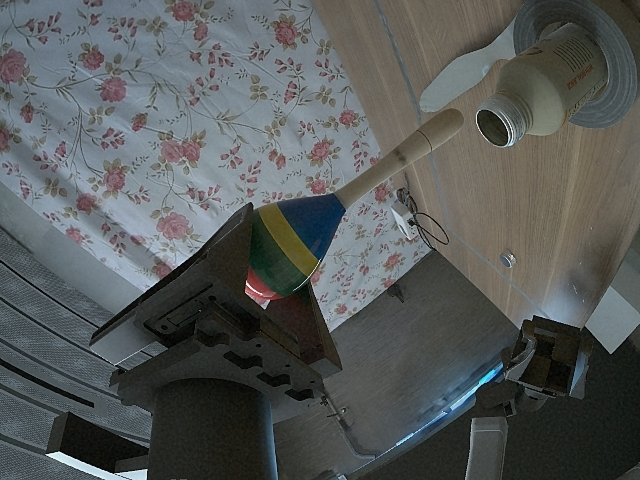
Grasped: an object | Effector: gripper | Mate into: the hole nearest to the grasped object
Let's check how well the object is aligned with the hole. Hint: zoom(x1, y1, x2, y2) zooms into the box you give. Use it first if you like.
zoom(360, 20, 530, 190)
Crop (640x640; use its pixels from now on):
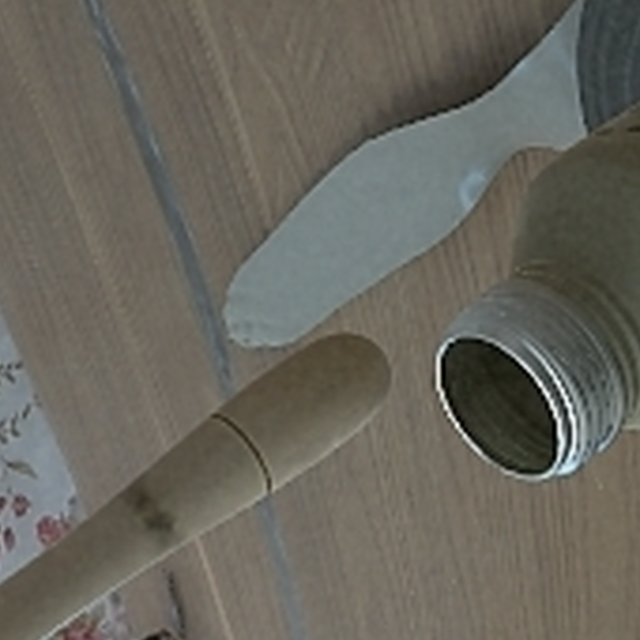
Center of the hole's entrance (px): (496, 407)
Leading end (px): (379, 354)
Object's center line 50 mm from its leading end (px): (165, 507)
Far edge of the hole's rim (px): (461, 430)
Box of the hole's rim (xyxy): [438, 338, 557, 474]
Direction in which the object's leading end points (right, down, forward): [0.80, -0.59, -0.06]
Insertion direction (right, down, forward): [0.80, -0.60, 0.01]
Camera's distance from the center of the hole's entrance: 24.9 cm
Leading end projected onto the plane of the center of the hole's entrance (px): (453, 301)
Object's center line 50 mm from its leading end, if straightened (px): (172, 503)
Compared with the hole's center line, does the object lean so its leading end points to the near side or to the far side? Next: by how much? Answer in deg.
Near side, 4°
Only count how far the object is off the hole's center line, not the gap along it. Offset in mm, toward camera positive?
9.6 mm
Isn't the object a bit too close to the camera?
Yes
